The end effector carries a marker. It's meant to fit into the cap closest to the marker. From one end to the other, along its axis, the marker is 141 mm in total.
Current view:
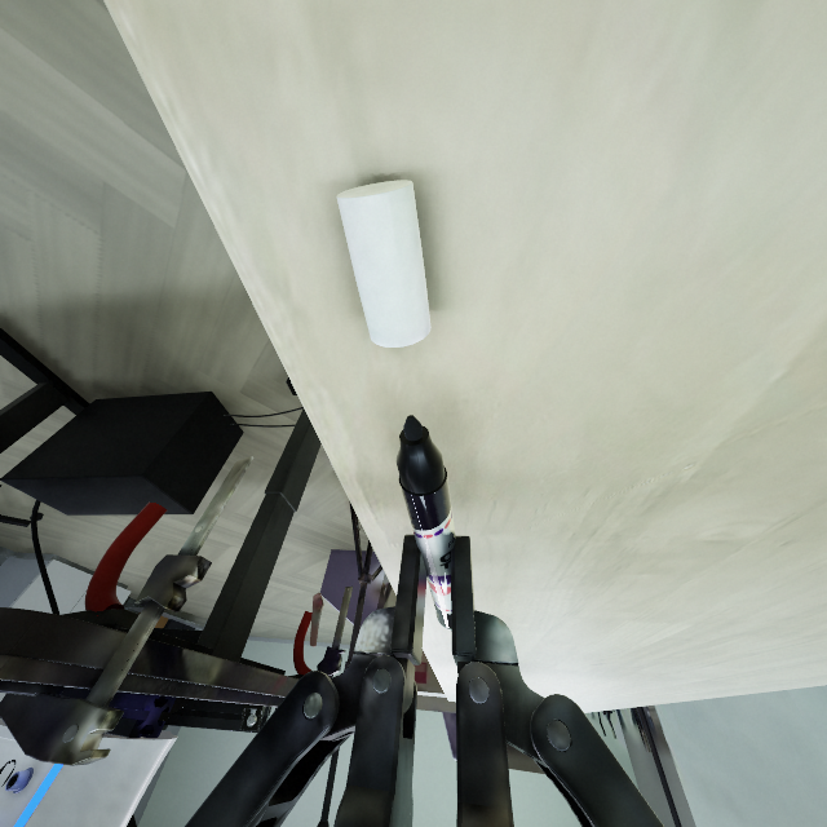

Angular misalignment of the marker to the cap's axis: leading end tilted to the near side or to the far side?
far side
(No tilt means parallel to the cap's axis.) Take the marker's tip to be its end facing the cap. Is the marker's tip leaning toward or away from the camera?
It's leaning away from the camera.
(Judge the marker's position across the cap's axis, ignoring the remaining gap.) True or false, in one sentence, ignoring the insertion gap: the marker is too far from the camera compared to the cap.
False, it is not too far from the camera.
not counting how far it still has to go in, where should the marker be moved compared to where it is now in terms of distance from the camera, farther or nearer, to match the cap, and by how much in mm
farther, 10.0 mm
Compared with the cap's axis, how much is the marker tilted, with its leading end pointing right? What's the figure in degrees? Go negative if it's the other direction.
0
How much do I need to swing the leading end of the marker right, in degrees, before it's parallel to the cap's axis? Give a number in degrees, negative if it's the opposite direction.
0
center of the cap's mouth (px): (400, 330)
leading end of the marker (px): (410, 416)
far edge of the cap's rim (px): (397, 317)
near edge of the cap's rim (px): (403, 346)
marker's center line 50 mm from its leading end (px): (432, 523)
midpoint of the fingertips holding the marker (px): (438, 545)
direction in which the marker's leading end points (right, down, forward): [-0.15, -0.77, -0.62]
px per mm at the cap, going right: 4.3
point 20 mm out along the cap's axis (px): (412, 395)
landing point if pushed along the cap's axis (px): (397, 354)
